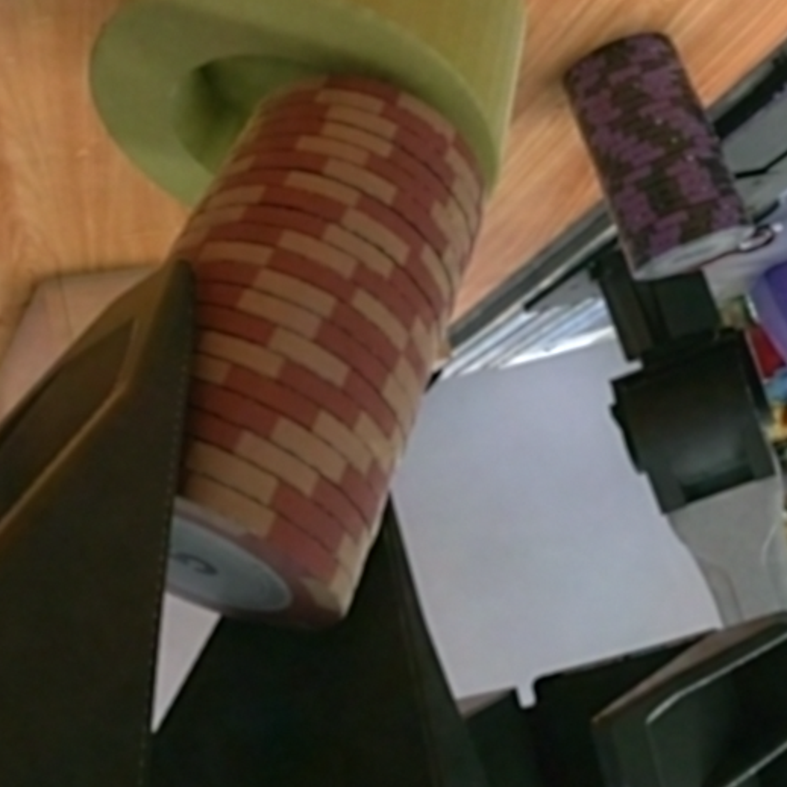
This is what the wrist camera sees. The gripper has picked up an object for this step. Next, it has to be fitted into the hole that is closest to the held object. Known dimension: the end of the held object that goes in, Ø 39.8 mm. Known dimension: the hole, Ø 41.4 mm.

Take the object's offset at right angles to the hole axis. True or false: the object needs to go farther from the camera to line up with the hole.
True
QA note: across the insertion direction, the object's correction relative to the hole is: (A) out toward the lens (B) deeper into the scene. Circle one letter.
B
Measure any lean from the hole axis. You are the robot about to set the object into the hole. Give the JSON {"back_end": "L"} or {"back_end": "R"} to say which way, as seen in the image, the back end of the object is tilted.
{"back_end": "L"}
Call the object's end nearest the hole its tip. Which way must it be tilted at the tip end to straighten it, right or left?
left
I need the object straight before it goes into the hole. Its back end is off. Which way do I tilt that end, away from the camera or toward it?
Away from the camera.
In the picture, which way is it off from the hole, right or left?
right
